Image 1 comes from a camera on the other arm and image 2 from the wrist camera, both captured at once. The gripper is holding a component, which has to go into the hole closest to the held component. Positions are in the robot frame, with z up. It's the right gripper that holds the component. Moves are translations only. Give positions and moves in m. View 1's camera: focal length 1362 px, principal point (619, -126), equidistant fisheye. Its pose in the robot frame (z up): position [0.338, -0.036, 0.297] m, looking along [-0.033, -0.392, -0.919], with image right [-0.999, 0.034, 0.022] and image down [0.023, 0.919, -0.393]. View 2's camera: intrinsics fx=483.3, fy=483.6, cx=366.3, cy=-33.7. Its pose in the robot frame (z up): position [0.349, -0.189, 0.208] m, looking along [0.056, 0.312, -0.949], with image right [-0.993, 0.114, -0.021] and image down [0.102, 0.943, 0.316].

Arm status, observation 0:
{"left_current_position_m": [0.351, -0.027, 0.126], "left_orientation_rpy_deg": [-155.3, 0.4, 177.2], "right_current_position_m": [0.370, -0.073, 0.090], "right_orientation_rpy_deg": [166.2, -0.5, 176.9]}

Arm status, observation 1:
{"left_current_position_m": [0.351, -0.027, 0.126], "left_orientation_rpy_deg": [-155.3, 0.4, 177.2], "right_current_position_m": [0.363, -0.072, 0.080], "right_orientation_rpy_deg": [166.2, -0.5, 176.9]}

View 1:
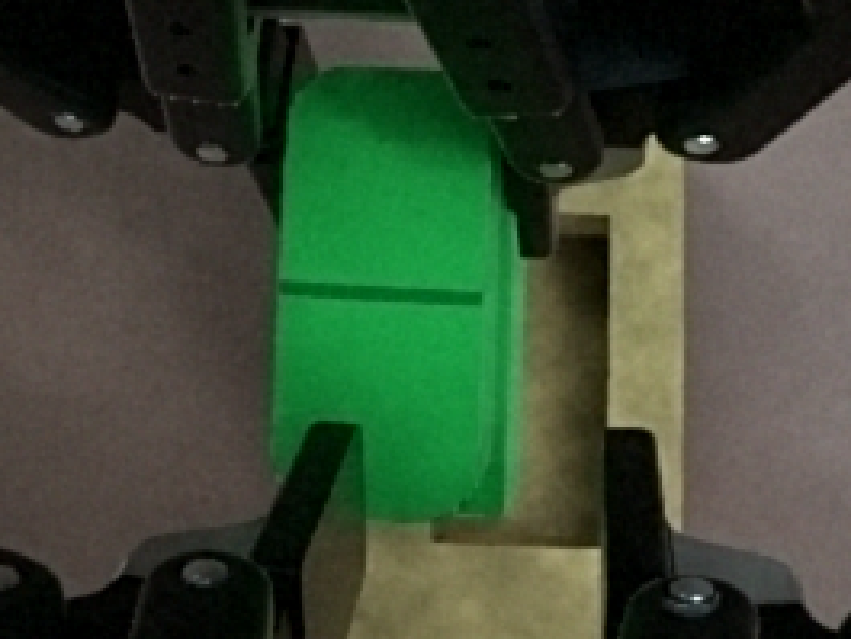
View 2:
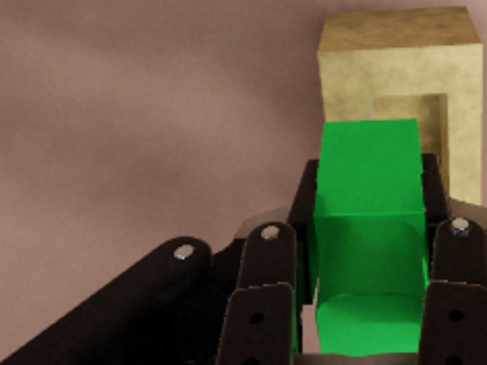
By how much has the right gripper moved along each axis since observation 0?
[-0.007, 0.001, -0.010]

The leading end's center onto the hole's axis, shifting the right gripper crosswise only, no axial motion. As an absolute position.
[0.349, -0.059, 0.080]
